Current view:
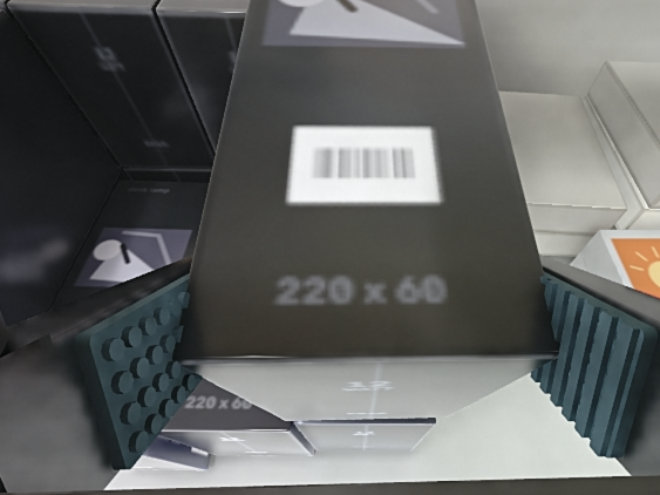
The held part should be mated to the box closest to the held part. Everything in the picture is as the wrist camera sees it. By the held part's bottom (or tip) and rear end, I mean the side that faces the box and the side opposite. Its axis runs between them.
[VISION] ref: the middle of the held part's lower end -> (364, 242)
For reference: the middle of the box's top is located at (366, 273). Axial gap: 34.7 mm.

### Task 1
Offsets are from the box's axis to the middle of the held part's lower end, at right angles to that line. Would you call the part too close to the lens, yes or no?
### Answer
Yes

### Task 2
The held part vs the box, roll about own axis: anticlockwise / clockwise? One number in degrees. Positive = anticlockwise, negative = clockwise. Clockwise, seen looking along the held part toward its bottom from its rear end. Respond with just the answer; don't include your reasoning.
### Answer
+1

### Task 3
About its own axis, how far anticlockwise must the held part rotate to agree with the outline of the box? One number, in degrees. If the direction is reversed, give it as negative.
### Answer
-1

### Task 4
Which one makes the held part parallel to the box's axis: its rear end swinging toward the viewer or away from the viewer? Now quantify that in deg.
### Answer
Away, 6°

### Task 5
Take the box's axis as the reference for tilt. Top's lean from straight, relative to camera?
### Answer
6° toward the camera.
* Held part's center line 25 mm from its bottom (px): (364, 212)
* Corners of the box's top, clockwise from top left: (319, 172), (415, 174), (437, 424), (291, 424)

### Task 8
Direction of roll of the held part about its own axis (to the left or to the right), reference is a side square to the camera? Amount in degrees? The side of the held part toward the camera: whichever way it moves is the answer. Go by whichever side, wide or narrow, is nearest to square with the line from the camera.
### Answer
Right, 1°
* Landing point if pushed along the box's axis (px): (364, 277)
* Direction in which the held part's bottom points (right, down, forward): [-0.03, 0.41, 0.91]
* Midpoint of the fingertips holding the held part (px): (367, 278)
